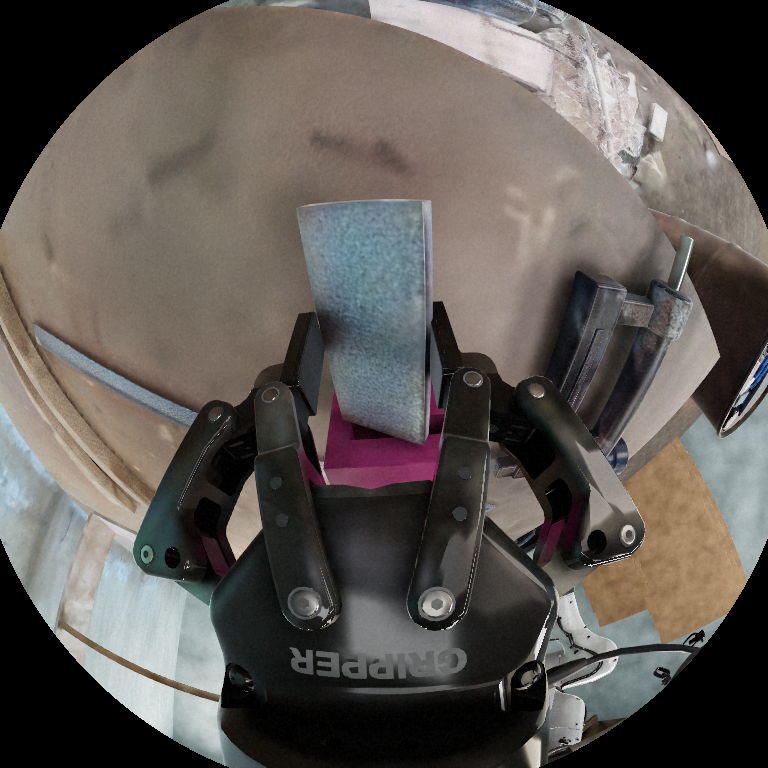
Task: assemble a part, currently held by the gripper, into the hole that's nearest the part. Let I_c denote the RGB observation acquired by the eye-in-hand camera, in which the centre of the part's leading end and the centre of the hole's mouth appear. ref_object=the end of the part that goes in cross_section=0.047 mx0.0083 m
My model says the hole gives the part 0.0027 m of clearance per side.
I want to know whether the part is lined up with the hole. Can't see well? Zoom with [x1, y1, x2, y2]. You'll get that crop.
[180, 80, 600, 500]
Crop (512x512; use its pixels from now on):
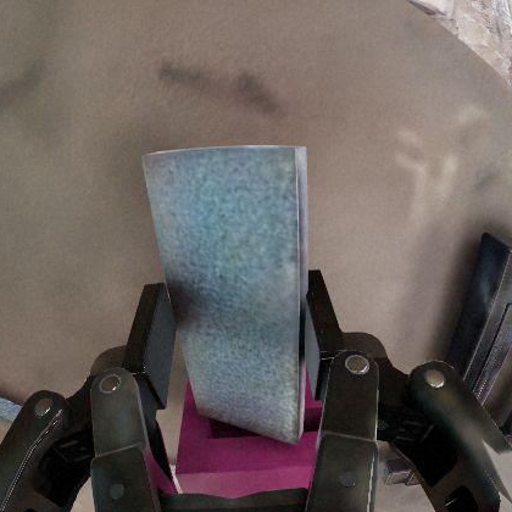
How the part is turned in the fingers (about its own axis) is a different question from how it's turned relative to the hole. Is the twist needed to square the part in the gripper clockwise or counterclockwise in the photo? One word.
counterclockwise
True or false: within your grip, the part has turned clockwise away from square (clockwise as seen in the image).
True
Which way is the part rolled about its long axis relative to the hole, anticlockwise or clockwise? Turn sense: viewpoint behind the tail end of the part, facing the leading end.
Clockwise
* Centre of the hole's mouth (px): (267, 423)
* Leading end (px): (248, 423)
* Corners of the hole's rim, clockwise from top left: (208, 415), (324, 406), (330, 430), (206, 439)
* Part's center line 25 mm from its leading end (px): (244, 380)
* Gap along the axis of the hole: 1.0 mm
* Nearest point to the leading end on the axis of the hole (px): (267, 421)
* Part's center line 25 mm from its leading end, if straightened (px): (244, 380)
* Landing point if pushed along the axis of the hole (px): (249, 424)
